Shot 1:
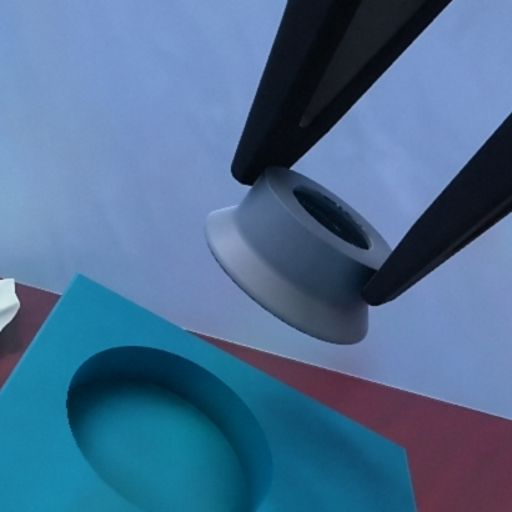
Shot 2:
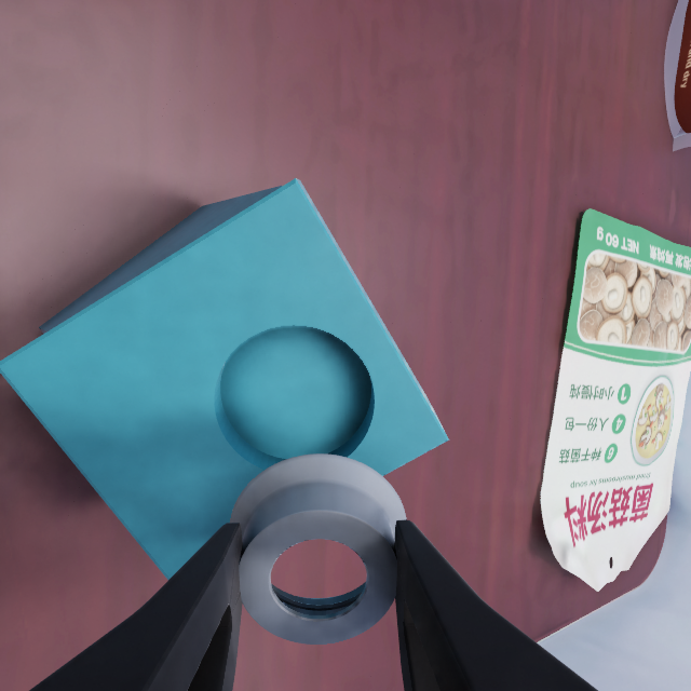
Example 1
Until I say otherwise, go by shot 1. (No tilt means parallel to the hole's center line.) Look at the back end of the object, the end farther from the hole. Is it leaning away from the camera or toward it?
Away
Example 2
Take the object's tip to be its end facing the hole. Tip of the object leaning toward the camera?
Yes
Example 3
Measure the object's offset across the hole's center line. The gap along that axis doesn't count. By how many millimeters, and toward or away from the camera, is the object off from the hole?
19.7 mm away from the camera.
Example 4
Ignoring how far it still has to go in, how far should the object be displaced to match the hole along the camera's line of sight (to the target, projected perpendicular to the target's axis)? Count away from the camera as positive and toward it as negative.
-19.7 mm
